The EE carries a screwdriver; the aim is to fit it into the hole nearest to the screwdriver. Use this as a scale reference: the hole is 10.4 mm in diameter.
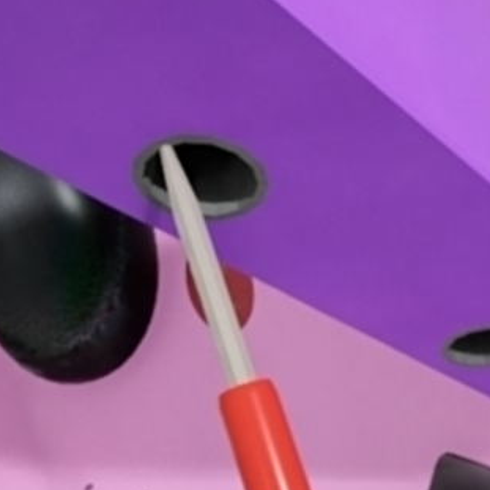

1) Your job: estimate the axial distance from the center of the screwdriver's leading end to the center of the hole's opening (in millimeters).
1.1 mm
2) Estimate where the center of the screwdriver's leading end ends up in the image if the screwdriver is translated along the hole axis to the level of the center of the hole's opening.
(166, 138)
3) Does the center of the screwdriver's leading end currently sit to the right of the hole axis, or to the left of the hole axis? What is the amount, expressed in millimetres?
left, 3.3 mm
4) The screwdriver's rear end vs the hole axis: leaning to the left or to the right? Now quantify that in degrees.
right, 21°
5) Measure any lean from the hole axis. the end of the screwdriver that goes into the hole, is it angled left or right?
left
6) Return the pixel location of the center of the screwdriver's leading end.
(165, 148)
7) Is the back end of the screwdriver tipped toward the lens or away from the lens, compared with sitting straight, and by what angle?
Away from the lens, 9°
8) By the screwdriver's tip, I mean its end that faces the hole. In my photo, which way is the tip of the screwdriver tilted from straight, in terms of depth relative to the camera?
Toward the camera
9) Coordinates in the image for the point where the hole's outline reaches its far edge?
(196, 214)
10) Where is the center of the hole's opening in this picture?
(201, 181)
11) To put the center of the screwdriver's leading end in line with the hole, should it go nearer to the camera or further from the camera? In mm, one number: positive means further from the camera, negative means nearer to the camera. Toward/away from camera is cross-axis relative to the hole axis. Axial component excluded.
+5.1
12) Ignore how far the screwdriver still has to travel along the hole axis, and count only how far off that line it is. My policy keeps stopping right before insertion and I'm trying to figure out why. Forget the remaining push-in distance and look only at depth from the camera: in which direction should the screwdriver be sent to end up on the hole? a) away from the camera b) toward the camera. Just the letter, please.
a
